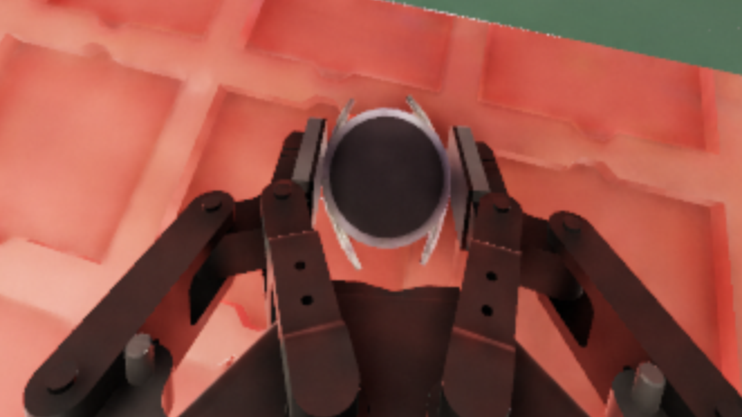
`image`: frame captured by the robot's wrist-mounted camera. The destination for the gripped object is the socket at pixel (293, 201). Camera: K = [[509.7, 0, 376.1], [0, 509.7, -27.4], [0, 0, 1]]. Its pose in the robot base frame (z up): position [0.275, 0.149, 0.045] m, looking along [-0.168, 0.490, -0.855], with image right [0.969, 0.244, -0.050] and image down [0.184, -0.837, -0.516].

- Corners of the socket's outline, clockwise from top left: x=223, y=72, x=435, y=122, x=387, y=372, x=132, y=290
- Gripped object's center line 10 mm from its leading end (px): x=386, y=174
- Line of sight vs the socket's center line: 13.3 degrees

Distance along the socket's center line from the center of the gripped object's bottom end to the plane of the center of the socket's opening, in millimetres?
Hard to tell from nearly end-on: about 0 to 22 mm. A look from the side would settle it.
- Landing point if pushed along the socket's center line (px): x=385, y=179
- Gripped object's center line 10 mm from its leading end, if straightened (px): x=383, y=172

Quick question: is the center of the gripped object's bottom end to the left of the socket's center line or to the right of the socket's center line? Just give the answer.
Right

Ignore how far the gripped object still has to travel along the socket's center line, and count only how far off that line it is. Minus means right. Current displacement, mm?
-34.4 mm

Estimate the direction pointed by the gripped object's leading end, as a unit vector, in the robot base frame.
[-0.11, 0.04, -0.99]

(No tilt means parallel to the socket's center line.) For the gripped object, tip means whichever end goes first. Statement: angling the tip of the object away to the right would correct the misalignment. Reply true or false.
true

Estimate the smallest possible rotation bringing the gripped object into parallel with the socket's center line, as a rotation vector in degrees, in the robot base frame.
[-3, -6, 0]

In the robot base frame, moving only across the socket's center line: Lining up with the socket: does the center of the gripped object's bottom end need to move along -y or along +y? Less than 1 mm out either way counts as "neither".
-y

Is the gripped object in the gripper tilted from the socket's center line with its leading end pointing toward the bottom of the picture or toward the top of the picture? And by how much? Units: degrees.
Up, 4.0 degrees

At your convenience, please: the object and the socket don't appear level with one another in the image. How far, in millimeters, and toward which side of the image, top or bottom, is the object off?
Toward the top, 7.3 mm

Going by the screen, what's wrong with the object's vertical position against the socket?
It's high

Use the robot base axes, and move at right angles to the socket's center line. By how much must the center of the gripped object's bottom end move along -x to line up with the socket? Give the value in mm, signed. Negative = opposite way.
31.6
